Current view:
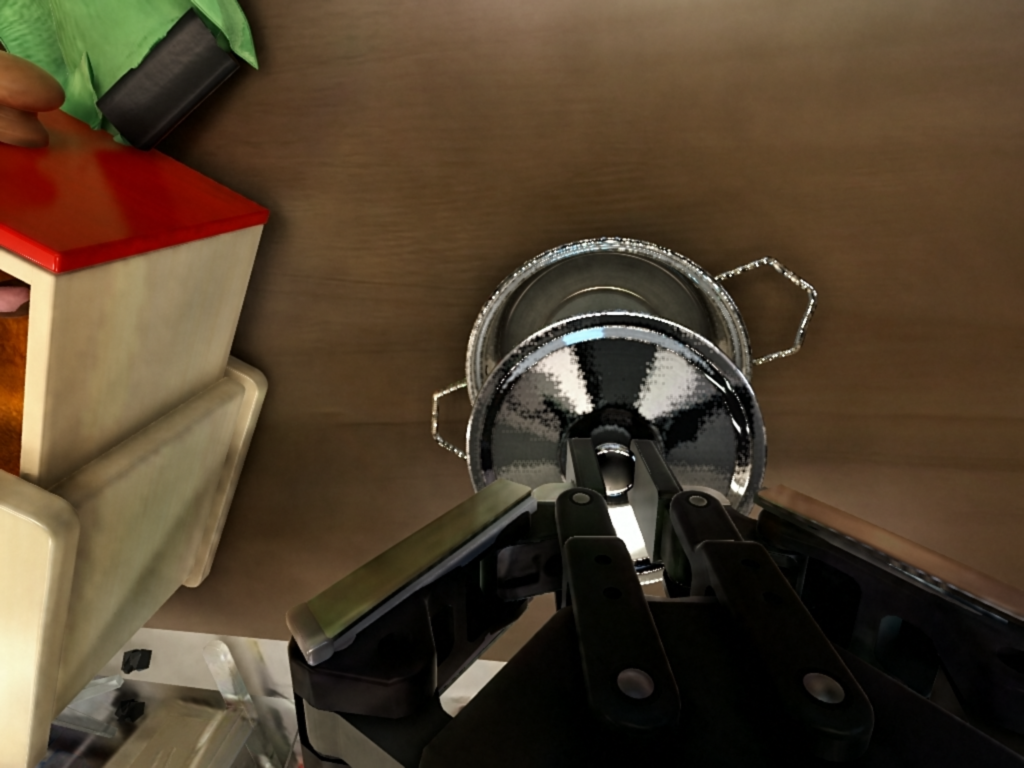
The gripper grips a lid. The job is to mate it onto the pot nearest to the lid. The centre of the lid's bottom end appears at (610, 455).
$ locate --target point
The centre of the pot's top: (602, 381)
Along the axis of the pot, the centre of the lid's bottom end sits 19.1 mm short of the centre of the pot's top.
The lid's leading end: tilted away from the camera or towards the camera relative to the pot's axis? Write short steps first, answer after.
If it were straight, the lid would be seen about 32° from end-on
It's seen about 23° from end-on
Its back end leans 32 - 23 = 9° towards the camera, so its leading end points away from the camera
Answer: Away
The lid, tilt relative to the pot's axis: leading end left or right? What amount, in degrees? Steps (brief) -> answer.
Leading end at (610, 455)
10 mm back along its center line: (611, 468)
If it were straight, that would be at (610, 472)
The difference has a component of 0.6 px right
At about 3.19 px/mm, that's 0.6 / 3.19 = 0.2 mm
Its back end leans asin(0.2 / 10) = 1° that way, so its leading end points left
Answer: Left, 1 degree
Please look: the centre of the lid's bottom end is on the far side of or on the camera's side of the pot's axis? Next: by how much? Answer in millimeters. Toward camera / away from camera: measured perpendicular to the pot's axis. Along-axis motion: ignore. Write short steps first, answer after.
Leading end at (610, 455), pot at (602, 381)
Gap along the axis ≈ 19.1 mm
Pushed straight on, it lands at (609, 427)
Its miss has a component of 46.5 px away from the camera
Scale that way ≈ 2.47 px/mm
Offset = 46.5 / 2.47 = 18.8 mm
Answer: Far side, 18.8 mm
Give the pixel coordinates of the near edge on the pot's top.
(597, 236)
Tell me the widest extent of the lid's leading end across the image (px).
298 px
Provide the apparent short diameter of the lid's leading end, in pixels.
272 px
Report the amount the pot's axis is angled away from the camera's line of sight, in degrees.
24 degrees
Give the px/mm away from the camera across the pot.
2.6
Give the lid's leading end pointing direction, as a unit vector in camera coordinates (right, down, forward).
[0.14, -0.26, 0.95]
